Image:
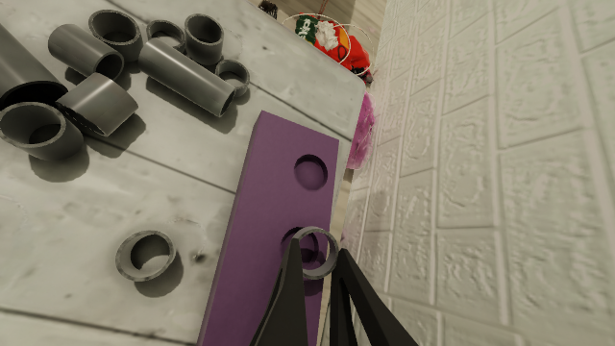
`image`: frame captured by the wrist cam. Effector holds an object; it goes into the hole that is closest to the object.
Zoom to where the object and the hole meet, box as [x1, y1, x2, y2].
[270, 200, 370, 300]
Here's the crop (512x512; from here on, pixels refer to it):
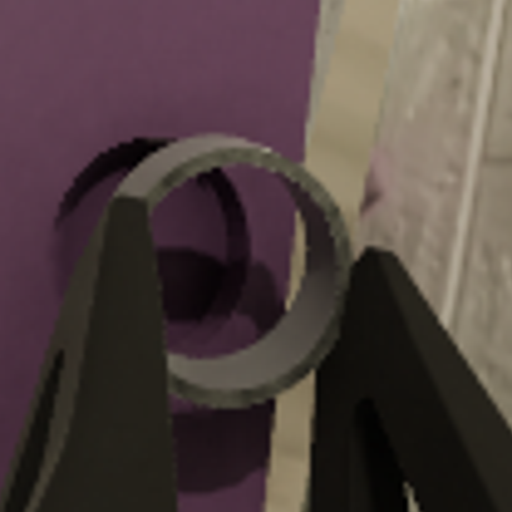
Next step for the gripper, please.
Swing the object's rear end 10.5 degrees up in the image and 10.2 degrees away from the camera, pivoting on its leading end. Then slide it straight in.
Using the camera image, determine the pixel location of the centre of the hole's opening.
[154, 248]
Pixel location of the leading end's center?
[210, 253]
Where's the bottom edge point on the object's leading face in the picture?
[194, 374]
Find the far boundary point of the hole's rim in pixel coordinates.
[249, 257]
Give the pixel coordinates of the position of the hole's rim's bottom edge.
[142, 365]
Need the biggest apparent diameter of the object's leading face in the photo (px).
242
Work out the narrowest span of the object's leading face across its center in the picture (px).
221
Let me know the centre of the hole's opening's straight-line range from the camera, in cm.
15.9 cm
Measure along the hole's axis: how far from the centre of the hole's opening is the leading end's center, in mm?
16.1 mm
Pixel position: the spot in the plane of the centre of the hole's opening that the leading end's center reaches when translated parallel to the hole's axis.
[155, 248]
